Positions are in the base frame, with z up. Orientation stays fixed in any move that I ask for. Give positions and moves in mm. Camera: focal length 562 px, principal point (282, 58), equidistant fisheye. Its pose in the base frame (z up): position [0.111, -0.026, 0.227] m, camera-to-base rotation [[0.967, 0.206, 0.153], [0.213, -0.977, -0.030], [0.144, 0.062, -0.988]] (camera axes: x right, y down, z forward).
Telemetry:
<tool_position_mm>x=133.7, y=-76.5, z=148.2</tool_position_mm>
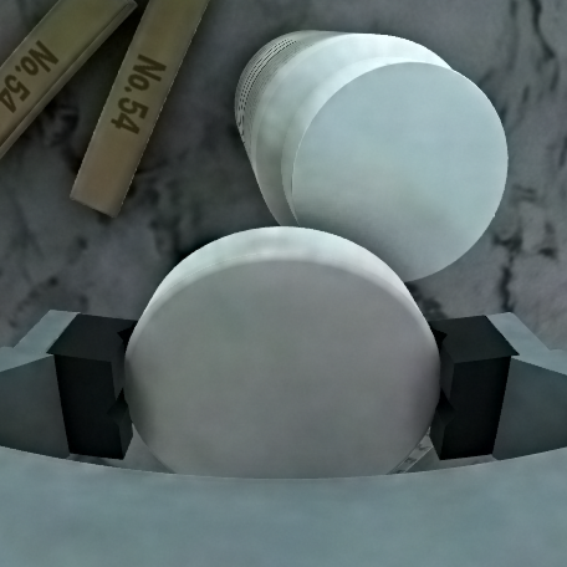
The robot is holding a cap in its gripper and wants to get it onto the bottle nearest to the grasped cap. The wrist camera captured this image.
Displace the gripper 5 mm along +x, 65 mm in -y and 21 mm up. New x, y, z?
x=138.7, y=-141.5, z=169.2
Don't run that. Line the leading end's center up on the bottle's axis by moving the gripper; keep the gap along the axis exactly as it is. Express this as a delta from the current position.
x=17.0, y=31.8, z=0.0
